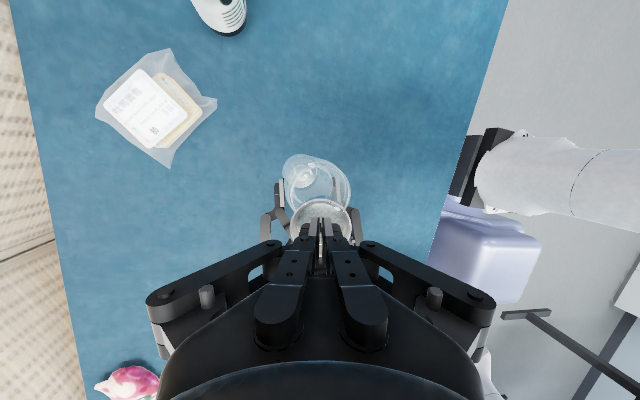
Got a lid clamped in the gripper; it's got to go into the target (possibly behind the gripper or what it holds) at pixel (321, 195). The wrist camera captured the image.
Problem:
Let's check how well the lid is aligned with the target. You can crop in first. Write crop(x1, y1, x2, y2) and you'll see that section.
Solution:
crop(260, 120, 420, 280)
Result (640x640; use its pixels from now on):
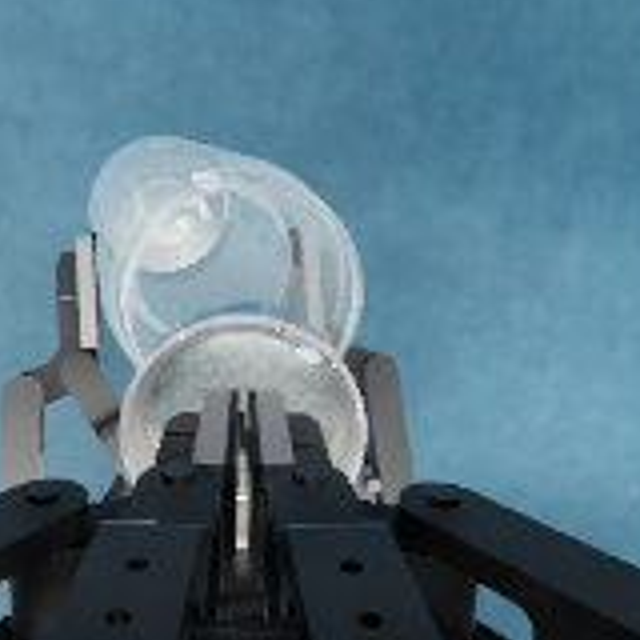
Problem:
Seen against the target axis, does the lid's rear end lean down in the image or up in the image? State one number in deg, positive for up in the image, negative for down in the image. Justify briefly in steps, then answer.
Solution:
Leading end at (243, 399)
30 mm back along its center line: (242, 452)
If it were straight, that would be at (274, 454)
The difference has a component of 3.4 px up in the image
At about 4.69 px/mm, that's 3.4 / 4.69 = 0.7 mm
Its rear end leans asin(0.7 / 30) = 1° that way, so its leading end points down in the image
Answer: 1
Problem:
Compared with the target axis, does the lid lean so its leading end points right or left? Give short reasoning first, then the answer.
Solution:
Leading end at (243, 399)
30 mm back along its center line: (242, 452)
If it were straight, that would be at (274, 454)
The difference has a component of 31.5 px left
At about 5.01 px/mm, that's 31.5 / 5.01 = 6.3 mm
Its rear end leans asin(6.3 / 30) = 12° that way, so its leading end points right
Answer: right
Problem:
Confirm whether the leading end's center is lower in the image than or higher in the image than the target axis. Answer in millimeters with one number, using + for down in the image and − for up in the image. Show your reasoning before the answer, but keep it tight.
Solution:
Leading end at (243, 399), target at (244, 301)
Gap along the axis ≈ 15.1 mm
Pushed straight in, it lands at (230, 377)
Its miss has a component of 75.3 px down in the image
Scale that way ≈ 3.87 px/mm
Offset = 75.3 / 3.87 = 19.5 mm
Answer: 19.5
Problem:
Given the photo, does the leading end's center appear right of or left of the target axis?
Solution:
left
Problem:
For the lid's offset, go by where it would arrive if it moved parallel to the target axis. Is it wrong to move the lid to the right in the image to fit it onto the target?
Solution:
No
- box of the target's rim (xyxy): [133, 189, 350, 404]
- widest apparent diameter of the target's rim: 221 px
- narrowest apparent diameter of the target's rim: 208 px
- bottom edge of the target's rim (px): (244, 405)
